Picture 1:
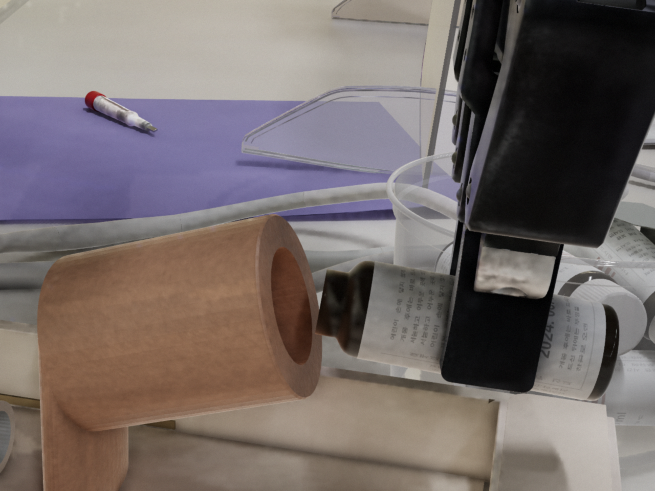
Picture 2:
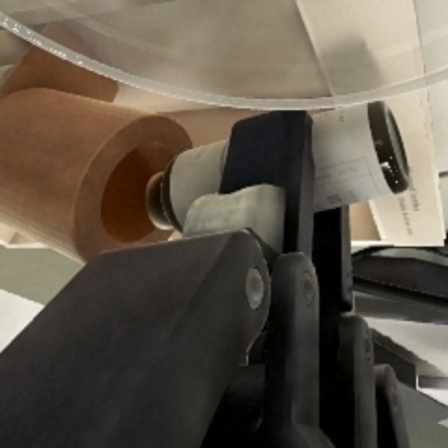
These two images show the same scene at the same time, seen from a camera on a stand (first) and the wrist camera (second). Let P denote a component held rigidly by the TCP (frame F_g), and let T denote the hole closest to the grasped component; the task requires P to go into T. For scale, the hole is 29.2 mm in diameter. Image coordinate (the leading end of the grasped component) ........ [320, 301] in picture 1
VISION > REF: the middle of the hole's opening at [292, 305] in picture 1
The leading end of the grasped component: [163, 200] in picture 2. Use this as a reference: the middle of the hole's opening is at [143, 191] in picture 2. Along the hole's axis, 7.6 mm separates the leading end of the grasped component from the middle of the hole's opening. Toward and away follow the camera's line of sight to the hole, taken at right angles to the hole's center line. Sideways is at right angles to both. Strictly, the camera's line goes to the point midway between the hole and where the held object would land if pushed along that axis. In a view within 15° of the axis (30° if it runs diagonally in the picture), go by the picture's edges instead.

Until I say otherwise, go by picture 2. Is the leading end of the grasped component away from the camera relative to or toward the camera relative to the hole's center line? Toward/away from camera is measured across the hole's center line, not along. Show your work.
Picture 2: leading end at [163, 200], hole at [143, 191]
Picture 1: leading end at [320, 301], hole at [292, 305]
Let g be the gap along the axis, d the offset away from picture 2's camera, and s the offset downward in picture 2
s ≈ 0.5 mm
In picture 2 it looks 6.3 mm out along the axis: 0.74 g + 0.68 d = 6.3
In picture 1 it looks 6.9 mm out along the axis: 0.95 g - 0.25 d - 0.17 s = 6.9
Solving: g = 7.6 mm, d = 1.0 mm
Final answer: Away
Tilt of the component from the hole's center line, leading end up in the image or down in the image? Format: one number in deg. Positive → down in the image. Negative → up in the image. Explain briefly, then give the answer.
Leading end at [163, 200]
50 mm back along its center line: [323, 160]
If it were straight, that would be at [316, 254]
The difference has a component of 91.0 px up in the image
At about 4.19 px/mm, that's 91.0 / 4.19 = 21.7 mm
Its back end leans asin(21.7 / 50) = 26° that way, so its leading end points down in the image
Final answer: 26
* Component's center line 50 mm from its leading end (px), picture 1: [524, 338]
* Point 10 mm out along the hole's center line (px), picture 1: [331, 298]
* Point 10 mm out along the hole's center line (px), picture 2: [168, 200]
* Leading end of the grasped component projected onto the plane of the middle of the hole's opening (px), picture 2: [144, 194]
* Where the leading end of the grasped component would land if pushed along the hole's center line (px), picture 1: [291, 306]
